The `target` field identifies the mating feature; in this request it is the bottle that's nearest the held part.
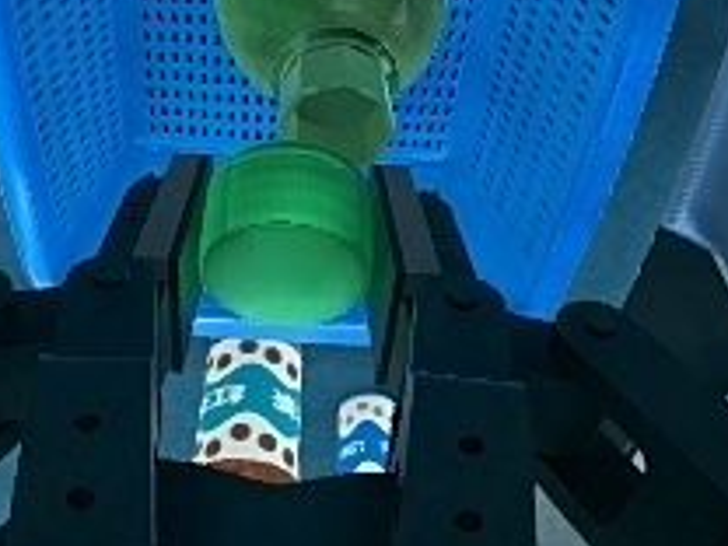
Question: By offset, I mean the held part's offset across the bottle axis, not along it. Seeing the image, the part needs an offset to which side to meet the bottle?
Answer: The right
